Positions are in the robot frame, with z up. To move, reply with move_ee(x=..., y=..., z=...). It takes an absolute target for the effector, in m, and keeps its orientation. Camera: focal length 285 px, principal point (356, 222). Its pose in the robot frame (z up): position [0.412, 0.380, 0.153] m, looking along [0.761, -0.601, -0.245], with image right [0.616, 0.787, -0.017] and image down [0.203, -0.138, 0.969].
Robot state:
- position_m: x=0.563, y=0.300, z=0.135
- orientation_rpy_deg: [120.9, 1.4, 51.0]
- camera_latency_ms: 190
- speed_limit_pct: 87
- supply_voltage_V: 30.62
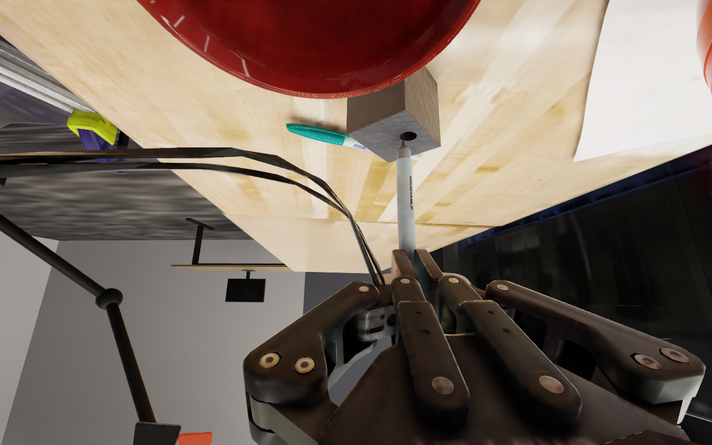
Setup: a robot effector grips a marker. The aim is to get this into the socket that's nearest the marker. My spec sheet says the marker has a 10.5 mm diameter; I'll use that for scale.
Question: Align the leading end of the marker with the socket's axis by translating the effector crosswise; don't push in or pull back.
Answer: move_ee(x=0.563, y=0.304, z=0.135)

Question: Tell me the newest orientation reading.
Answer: [120.9, 1.4, 51.0]

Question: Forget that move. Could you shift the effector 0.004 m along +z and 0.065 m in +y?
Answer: move_ee(x=0.563, y=0.365, z=0.139)
